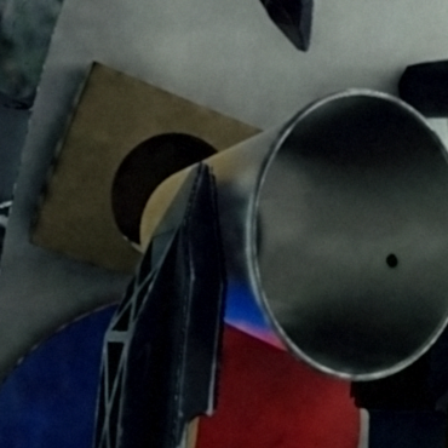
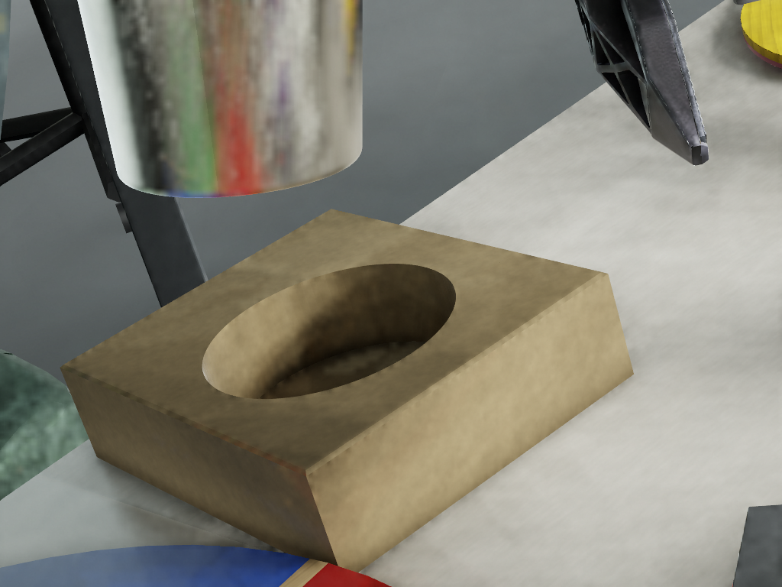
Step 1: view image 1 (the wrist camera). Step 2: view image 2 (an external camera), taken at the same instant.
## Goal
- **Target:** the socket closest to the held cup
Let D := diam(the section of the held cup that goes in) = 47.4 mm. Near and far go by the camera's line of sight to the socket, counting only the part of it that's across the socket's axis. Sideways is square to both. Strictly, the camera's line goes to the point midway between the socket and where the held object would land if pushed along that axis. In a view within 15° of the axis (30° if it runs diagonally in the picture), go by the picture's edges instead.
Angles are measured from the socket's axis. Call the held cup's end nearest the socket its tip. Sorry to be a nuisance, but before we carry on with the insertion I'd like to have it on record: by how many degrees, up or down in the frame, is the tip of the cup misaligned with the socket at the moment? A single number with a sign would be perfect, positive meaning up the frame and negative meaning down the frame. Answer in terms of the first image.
-13°

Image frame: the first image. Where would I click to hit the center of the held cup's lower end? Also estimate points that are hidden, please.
[203, 234]

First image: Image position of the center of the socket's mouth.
[174, 197]

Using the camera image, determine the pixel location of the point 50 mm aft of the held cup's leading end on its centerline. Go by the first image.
[289, 235]

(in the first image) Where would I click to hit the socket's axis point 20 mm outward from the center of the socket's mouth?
[190, 205]

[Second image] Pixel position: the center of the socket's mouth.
[328, 327]

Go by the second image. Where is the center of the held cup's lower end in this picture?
[240, 164]

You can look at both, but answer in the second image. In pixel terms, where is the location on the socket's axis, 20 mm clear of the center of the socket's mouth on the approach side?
[297, 236]

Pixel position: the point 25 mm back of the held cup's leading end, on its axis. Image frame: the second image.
[225, 27]

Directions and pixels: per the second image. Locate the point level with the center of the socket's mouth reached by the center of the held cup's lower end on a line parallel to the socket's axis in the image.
[303, 345]

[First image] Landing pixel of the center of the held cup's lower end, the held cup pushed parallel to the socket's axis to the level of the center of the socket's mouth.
[171, 214]

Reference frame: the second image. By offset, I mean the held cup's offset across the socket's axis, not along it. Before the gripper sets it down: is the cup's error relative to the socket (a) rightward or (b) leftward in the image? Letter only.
b

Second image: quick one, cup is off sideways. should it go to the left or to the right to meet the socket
to the right
